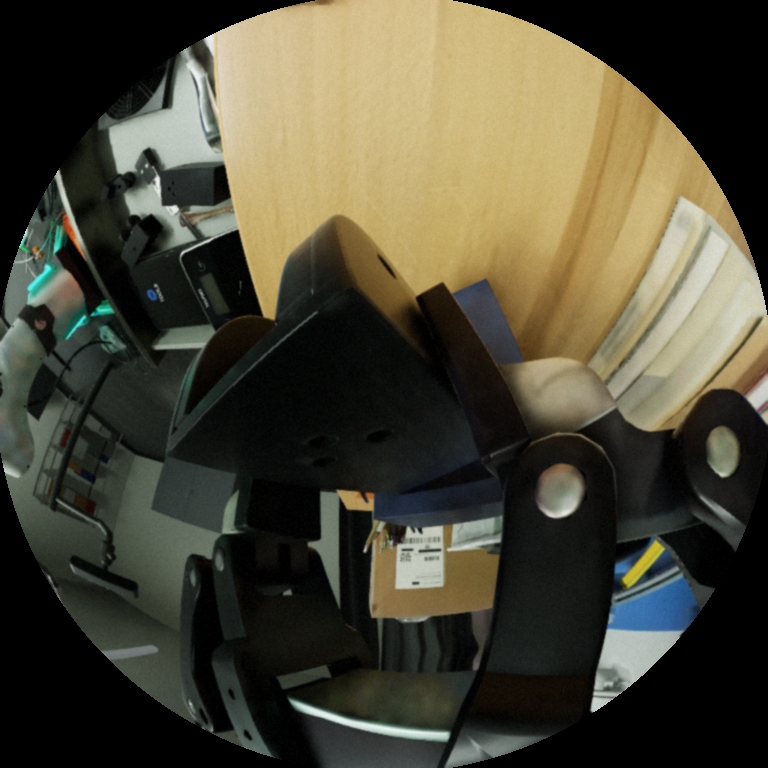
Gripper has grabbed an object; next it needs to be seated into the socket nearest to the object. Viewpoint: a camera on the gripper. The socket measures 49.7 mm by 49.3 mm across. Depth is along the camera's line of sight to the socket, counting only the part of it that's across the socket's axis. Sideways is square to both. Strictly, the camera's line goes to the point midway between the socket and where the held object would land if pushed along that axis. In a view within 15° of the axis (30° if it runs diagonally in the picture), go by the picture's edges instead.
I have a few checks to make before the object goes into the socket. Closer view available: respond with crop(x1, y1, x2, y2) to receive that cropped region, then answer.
crop(190, 100, 610, 520)
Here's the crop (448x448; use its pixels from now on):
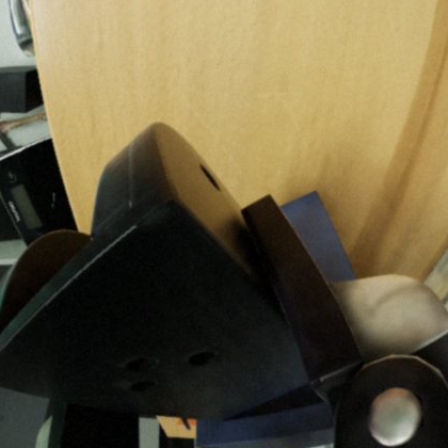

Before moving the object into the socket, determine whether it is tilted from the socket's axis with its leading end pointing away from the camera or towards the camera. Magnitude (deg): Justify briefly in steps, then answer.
If it were straight, the object would be seen about 37° from end-on
It's seen about 28° from end-on
Its back end leans 37 - 28 = 9° towards the camera, so its leading end points away from the camera
=> Away, 9°

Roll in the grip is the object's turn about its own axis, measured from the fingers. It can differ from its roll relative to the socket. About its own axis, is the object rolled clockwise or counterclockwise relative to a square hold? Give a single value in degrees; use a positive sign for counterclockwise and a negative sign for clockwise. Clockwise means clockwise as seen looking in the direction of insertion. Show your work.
Across its leading end, its midline runs from (203, 367) to (308, 314)
Square in the fingers, that would run from (203, 365) to (309, 317)
So it's rolled about 3° counterclockwise
=> 3

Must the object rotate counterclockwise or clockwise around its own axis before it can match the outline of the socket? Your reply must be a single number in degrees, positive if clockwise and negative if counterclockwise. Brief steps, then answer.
Across its leading end, its midline runs from (203, 367) to (308, 314)
Matched to the socket, that would run from (202, 357) to (312, 325)
So it's rolled about 11° counterclockwise
=> 11

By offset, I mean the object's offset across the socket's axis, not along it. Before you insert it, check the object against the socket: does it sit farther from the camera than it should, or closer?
Closer

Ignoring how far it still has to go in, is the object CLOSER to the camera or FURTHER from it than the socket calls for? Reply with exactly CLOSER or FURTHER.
CLOSER

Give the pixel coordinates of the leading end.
(253, 343)

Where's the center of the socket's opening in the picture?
(269, 359)

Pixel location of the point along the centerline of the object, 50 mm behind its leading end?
(165, 284)

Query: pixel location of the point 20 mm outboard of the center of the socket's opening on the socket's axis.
(249, 341)

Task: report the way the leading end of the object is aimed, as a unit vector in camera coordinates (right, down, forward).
[0.53, 0.38, 0.76]

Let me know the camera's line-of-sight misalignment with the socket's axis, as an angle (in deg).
32°

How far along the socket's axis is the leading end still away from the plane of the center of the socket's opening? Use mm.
25.1 mm

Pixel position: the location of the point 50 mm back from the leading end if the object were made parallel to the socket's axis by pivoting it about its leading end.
(162, 259)

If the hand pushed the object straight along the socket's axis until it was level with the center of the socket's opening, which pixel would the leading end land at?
(278, 366)

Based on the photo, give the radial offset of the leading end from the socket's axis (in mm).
6.2 mm
